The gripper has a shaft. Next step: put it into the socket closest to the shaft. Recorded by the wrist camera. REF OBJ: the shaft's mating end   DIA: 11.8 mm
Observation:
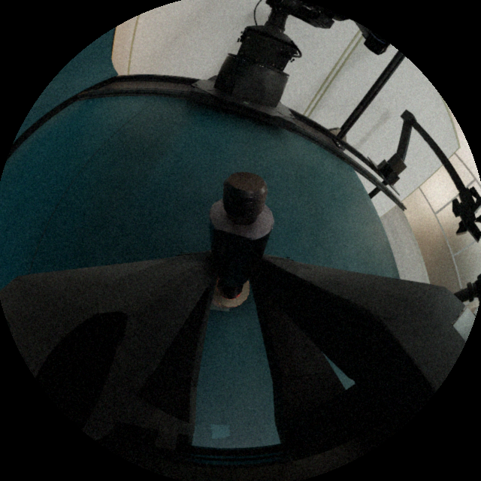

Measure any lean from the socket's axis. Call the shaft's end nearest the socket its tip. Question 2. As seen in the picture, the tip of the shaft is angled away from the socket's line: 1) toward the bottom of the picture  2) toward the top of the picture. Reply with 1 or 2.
1

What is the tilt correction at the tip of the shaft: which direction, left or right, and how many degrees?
Left, 13°

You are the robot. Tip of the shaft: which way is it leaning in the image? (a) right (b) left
a

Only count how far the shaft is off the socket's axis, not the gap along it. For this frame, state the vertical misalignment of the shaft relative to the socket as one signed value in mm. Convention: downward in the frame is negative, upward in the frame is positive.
-2.2 mm

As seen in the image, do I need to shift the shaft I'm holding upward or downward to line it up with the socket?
upward
